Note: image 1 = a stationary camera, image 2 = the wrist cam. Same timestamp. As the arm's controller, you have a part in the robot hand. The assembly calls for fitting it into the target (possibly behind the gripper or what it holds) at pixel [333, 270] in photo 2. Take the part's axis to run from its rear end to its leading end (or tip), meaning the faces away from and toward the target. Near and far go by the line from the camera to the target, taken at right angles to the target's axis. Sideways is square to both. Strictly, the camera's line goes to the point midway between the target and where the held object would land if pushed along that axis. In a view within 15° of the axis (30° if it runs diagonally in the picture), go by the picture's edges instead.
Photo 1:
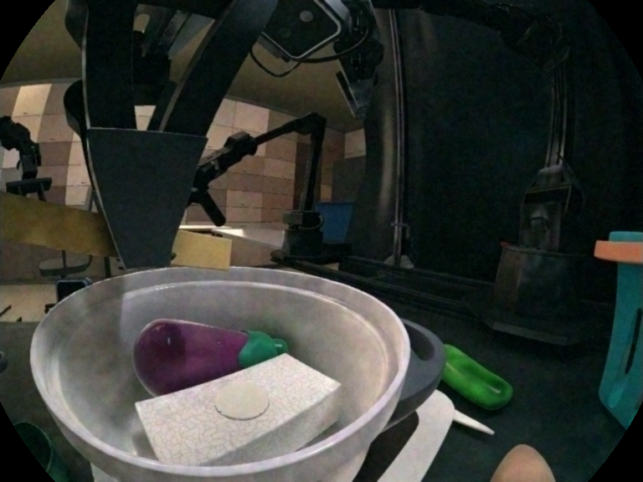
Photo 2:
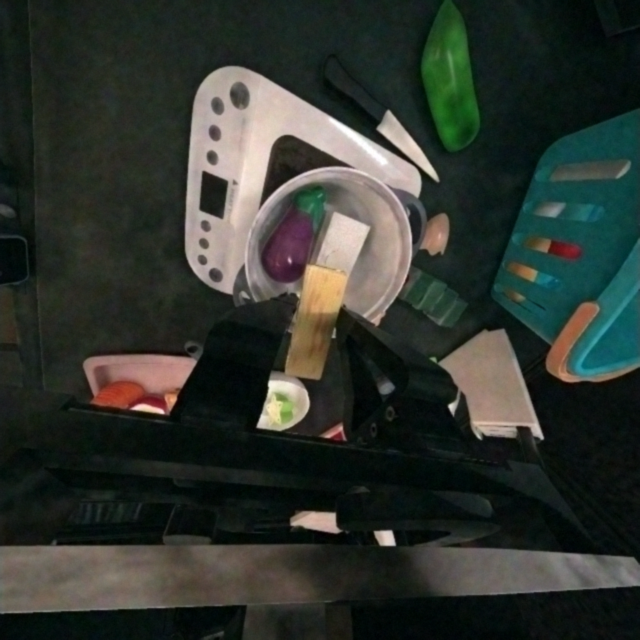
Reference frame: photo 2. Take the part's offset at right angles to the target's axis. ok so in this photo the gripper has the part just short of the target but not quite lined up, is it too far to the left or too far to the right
too far to the left
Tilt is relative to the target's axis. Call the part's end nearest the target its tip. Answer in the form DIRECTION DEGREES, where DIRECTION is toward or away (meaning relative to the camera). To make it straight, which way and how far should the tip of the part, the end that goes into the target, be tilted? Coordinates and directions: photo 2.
toward 13
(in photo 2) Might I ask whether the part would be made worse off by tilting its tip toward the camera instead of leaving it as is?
No
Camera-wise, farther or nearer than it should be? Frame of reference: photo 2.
Farther
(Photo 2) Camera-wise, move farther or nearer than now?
Nearer
